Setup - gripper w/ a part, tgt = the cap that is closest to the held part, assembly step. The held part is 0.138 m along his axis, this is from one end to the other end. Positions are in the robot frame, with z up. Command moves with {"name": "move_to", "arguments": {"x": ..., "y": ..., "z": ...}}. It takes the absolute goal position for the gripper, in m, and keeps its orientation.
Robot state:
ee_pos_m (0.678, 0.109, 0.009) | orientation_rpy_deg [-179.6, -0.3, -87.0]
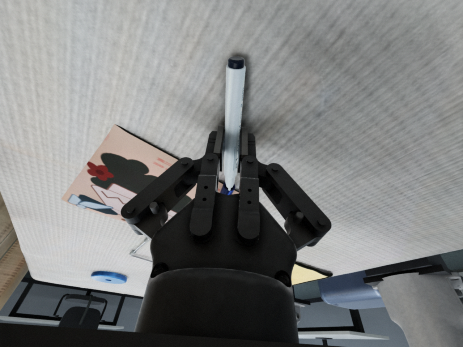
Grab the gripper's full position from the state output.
(0.678, 0.109, 0.009)
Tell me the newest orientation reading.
[-179.6, -0.3, -87.0]
